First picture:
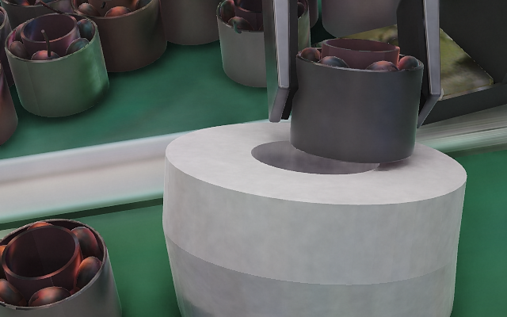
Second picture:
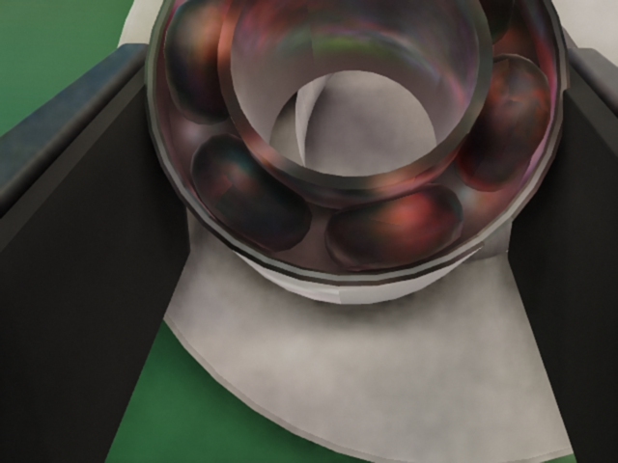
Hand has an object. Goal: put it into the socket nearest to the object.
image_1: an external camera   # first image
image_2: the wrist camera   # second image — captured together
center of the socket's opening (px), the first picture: (315, 156)
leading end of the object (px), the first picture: (351, 145)
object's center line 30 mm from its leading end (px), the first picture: (358, 64)
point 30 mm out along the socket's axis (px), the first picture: (322, 73)
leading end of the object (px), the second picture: (352, 152)
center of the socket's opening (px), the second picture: (444, 114)
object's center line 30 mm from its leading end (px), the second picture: (353, 80)
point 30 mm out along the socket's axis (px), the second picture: (478, 35)
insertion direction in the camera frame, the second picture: [0.06, 0.14, 0.99]
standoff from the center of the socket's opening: 2.7 mm
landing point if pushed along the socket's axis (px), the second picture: (352, 157)
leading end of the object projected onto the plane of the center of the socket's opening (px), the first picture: (350, 153)

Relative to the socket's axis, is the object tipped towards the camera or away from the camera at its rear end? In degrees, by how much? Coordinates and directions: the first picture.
towards, 1 deg

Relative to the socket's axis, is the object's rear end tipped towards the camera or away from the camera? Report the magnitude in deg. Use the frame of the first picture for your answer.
towards, 1 deg

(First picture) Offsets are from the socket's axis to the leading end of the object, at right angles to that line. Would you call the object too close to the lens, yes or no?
No

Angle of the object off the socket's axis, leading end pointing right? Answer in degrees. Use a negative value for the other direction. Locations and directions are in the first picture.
0

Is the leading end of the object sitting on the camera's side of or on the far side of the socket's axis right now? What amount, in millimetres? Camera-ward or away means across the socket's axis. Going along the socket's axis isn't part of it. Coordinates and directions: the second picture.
camera's side, 9.8 mm

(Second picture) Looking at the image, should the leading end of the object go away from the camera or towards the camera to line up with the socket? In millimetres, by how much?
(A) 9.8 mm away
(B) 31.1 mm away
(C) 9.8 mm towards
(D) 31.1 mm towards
A
